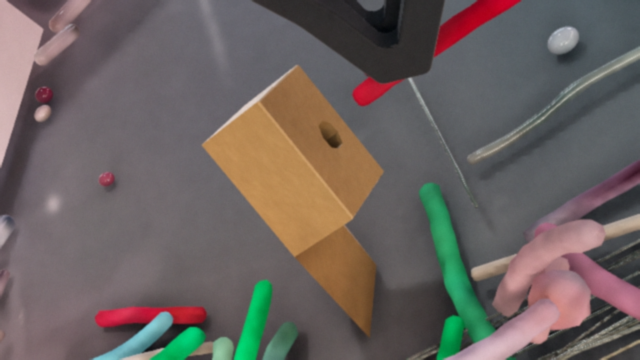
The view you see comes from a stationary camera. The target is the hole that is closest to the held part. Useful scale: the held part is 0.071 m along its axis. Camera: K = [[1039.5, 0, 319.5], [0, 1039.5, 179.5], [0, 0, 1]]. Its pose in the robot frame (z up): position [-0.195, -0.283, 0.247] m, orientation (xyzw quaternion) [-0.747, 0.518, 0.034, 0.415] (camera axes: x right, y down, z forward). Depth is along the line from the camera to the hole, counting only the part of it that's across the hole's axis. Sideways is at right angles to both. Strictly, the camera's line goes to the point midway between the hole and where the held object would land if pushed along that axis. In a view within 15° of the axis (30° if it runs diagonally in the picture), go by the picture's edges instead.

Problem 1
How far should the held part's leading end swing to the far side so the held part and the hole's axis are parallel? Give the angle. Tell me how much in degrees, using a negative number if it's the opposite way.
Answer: 1

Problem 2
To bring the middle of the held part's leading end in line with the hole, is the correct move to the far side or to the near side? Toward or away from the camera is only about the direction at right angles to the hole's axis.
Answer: Far side

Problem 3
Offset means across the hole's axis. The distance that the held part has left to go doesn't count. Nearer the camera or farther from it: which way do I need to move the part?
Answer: Farther from it.

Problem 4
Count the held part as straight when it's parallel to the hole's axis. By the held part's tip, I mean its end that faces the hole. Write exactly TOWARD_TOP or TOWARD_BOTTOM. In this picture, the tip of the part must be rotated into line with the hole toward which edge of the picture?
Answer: TOWARD_BOTTOM

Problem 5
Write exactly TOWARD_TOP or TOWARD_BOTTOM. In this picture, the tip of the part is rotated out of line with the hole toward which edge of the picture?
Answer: TOWARD_TOP

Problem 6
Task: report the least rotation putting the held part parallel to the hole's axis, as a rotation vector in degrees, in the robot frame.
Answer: [-2, -1, 0]

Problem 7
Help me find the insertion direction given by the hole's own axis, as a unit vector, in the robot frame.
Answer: [-0.53, 0.80, -0.27]

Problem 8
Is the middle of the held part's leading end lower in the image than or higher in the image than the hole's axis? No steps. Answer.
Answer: Higher

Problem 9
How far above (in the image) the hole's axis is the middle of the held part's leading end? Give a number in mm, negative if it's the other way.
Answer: 3.8

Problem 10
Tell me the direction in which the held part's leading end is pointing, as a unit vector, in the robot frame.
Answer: [-0.54, 0.81, -0.24]

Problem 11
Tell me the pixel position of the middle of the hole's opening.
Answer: (330, 135)

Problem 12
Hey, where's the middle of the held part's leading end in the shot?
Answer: (356, 100)

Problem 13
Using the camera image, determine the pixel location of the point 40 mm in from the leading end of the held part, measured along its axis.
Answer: (474, 20)

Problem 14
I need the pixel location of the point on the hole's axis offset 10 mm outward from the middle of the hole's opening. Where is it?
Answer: (356, 116)

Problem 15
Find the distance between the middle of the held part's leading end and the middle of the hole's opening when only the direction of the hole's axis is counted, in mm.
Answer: 14.4 mm

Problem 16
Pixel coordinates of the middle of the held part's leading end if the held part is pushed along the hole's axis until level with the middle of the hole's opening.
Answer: (319, 127)
